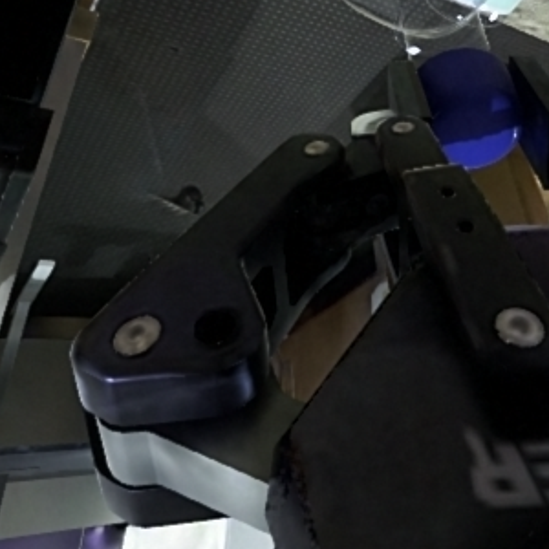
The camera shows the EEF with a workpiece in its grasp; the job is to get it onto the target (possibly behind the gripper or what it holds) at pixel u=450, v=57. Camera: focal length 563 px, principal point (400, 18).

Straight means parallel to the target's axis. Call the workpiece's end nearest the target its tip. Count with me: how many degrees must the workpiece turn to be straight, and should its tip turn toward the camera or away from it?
13 degrees, toward the camera.

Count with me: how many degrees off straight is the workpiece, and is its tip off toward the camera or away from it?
13 degrees, away from the camera.
